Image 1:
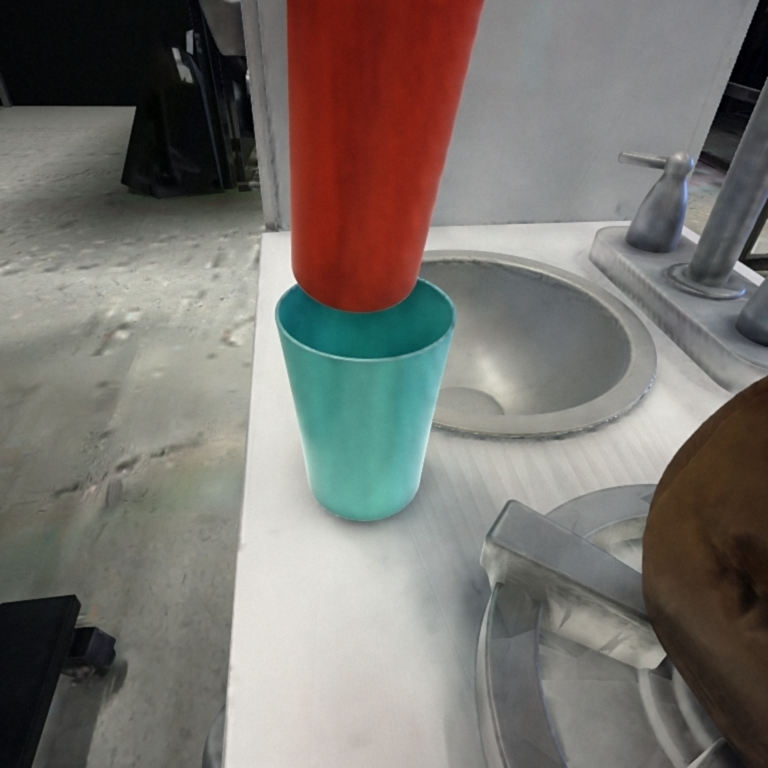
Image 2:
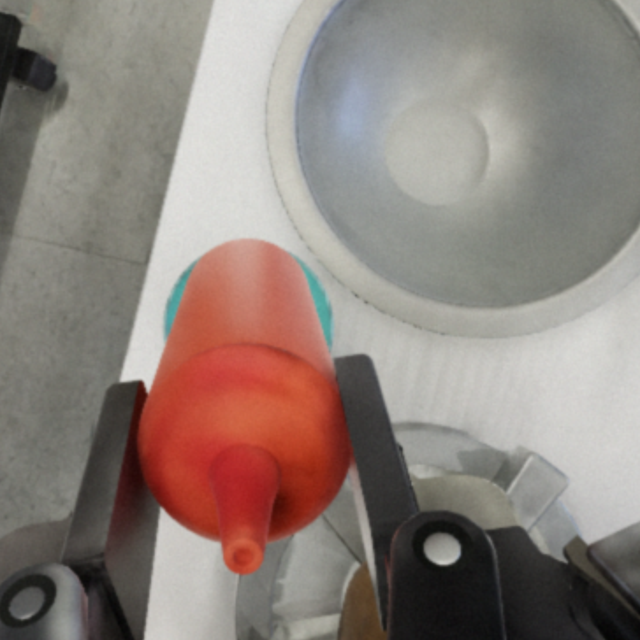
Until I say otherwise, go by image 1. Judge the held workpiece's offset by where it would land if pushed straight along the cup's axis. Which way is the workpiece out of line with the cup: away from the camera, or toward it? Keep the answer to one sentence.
It is out of line away from the camera.
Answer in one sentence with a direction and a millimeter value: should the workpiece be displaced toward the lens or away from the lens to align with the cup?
It should be displaced 8 mm toward the lens.
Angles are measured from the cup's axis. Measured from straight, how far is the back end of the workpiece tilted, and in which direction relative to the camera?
15°, toward the camera
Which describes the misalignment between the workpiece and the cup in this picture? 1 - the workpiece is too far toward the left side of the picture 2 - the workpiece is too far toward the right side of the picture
1
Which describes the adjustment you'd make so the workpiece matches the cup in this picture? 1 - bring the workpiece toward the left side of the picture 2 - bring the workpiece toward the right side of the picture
2
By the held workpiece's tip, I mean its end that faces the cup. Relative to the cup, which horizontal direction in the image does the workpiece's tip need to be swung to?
Right
